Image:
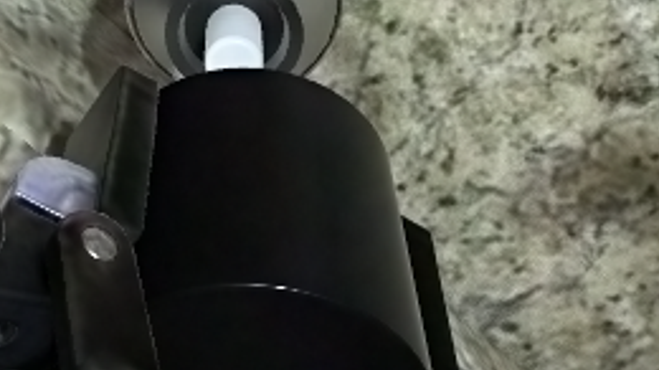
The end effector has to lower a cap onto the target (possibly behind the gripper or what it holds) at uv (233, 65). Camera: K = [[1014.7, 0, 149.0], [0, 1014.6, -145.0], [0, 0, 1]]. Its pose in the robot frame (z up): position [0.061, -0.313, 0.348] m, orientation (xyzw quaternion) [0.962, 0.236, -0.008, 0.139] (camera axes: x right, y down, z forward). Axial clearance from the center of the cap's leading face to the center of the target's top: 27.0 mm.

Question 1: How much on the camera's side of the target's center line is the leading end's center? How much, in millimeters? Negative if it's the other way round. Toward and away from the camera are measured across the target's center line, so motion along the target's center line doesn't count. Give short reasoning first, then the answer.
Leading end at (246, 183), target at (233, 65)
Gap along the axis ≈ 27.0 mm
Pushed straight on, it lands at (245, 108)
Its miss has a component of 42.8 px away from the camera
Scale that way ≈ 4.43 px/mm
Offset = 42.8 / 4.43 = 9.7 mm
So: -9.7
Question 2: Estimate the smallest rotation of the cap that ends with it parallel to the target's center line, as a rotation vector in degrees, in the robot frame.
[-8, -5, 0]
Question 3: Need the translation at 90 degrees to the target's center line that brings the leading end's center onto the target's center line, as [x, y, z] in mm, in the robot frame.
[-6.6, 7.4, 0.0]
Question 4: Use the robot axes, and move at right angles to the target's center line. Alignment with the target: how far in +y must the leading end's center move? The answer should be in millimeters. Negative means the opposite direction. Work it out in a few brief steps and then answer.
Move right ≈ -2.3 mm, along [0.88, 0.48, 0.00]
Move away from the camera ≈ -9.7 mm, along [0.48, -0.88, 0.00]
y: -2.3 × 0.48 + -9.7 × -0.88 = 7.4 mm
So: 7.4
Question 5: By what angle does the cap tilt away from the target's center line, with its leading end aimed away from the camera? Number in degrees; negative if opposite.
-9
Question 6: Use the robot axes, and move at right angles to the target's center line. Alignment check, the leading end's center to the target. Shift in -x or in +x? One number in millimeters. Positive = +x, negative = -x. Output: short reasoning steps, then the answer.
Move right ≈ -2.3 mm, along [0.88, 0.48, 0.00]
Move away from the camera ≈ -9.7 mm, along [0.48, -0.88, 0.00]
x: -2.3 × 0.88 + -9.7 × 0.48 = -6.7 mm
So: -6.7
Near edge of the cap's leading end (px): (246, 66)
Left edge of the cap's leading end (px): (104, 181)
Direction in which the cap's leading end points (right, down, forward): [0.07, -0.42, 0.91]
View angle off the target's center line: 27°
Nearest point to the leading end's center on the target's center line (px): (233, 135)
